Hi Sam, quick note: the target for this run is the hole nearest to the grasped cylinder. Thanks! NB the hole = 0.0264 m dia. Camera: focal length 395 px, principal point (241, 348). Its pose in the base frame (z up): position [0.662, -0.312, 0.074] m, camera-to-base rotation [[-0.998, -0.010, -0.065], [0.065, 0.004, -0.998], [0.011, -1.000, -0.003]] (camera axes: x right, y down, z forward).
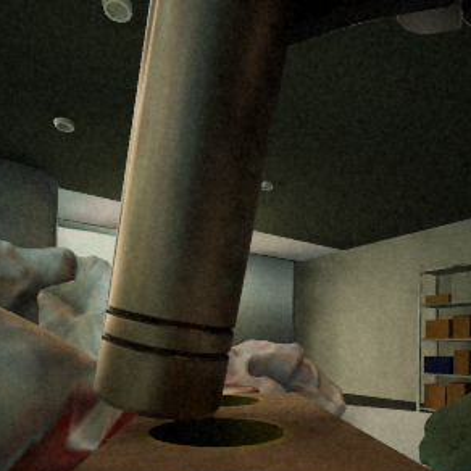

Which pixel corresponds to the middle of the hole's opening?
(217, 430)

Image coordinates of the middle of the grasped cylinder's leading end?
(158, 399)

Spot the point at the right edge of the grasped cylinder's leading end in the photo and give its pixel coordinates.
(219, 408)

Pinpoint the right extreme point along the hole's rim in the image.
(282, 428)

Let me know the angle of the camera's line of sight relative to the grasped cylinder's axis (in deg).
73.7 degrees

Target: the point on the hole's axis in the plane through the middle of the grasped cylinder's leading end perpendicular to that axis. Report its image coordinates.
(217, 402)

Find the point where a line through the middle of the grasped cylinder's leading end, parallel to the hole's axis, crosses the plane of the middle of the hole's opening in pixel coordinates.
(158, 425)

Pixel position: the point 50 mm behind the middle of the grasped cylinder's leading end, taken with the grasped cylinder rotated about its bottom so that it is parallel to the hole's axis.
(161, 156)

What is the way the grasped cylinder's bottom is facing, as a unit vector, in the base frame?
[0.17, -0.13, -0.98]

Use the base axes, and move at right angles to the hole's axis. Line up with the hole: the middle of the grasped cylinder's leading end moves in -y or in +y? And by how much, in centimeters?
+y, 0.46 cm

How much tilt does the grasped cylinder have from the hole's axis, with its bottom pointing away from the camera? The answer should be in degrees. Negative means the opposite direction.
8.4

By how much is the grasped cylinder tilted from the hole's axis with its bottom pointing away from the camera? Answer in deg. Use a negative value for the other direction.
8.4

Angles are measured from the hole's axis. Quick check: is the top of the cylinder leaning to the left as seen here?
No.

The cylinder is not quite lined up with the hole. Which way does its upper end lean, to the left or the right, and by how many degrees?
To the right, 9.1°

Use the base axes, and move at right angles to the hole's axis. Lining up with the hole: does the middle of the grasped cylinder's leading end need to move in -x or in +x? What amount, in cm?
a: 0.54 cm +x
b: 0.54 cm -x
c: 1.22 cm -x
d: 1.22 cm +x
c

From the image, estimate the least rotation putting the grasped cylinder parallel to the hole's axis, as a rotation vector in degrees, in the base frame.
[8, 10, 0]

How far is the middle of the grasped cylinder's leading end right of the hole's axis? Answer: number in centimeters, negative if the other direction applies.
-1.18

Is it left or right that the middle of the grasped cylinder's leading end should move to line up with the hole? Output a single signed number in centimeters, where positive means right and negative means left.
1.18

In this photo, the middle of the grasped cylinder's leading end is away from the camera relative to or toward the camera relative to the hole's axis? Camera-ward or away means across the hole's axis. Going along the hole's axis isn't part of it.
away

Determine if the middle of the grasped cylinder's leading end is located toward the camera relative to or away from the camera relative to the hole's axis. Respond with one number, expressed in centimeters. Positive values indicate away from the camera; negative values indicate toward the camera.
0.54
